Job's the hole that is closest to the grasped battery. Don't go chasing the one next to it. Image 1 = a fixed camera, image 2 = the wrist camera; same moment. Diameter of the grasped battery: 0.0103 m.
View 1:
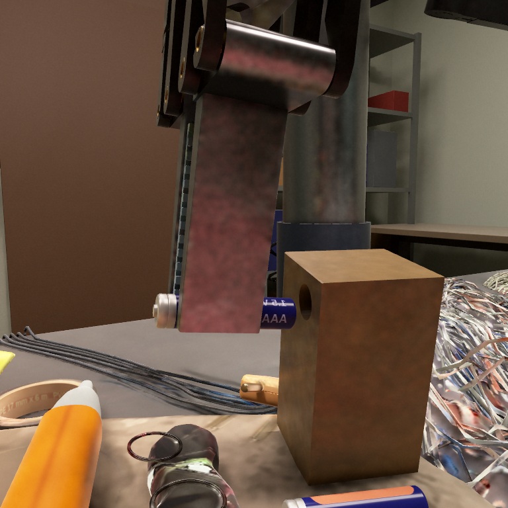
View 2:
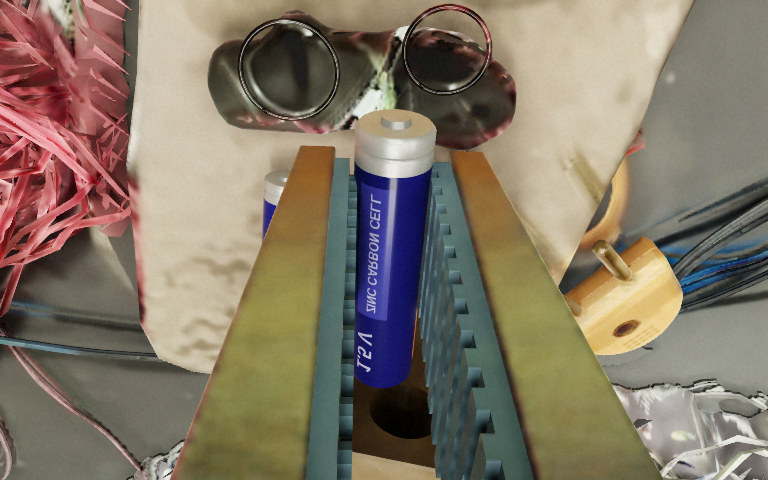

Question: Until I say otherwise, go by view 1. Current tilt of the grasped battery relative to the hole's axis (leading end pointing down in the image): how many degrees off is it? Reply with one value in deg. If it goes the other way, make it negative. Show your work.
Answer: Leading end at [290, 313]
30 mm back along its center line: [201, 311]
If it were straight, that would be at [199, 319]
The difference has a component of 7.7 px up in the image
At about 3.25 px/mm, that's 7.7 / 3.25 = 2.4 mm
Its rear end leans asin(2.4 / 30) = 5° that way, so its leading end points down in the image
Final answer: 5
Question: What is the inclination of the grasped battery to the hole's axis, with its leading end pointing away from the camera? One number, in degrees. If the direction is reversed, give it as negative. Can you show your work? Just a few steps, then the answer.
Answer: If it were straight, the grasped battery would be seen about 72° from end-on
It's seen about 66° from end-on
Its rear end leans 72 - 66 = 6° closer to the camera, so its leading end points farther from the camera
Final answer: 6
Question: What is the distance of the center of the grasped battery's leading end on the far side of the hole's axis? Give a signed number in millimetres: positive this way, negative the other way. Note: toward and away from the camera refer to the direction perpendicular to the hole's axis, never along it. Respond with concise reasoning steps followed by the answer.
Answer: View 1: leading end at [290, 313], hole at [305, 301]
View 2: leading end at [380, 366], hole at [405, 410]
Let g be the gap along the axis, d the offset away from view 1's camera, and s the offset downward in view 1
s ≈ 3.6 mm
In view 1 it looks 5.0 mm out along the axis: 0.94 g + 0.33 d = 5.0
In view 2 it looks -5.6 mm across the axis (right is positive): 0.9 d - 0.43 s = -5.6
Solving: g = 6.9 mm, d = -4.5 mm
Final answer: -4.5
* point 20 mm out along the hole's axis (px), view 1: [248, 305]
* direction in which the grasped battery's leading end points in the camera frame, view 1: [0.94, 0.06, 0.33]
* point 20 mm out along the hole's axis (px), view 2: [426, 314]
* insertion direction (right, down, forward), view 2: [-0.14, 0.87, 0.47]
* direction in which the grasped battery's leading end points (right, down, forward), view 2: [-0.05, 0.83, 0.56]
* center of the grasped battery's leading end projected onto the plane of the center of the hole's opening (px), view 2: [375, 397]
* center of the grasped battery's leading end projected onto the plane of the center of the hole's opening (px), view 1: [310, 312]
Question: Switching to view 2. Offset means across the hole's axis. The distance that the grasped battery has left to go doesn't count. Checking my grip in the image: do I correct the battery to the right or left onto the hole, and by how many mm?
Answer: Right, 5.5 mm
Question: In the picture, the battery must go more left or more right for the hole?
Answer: More right
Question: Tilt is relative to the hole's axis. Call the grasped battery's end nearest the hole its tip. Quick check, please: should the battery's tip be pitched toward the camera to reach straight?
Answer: Yes
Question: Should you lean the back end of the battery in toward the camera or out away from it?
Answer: away
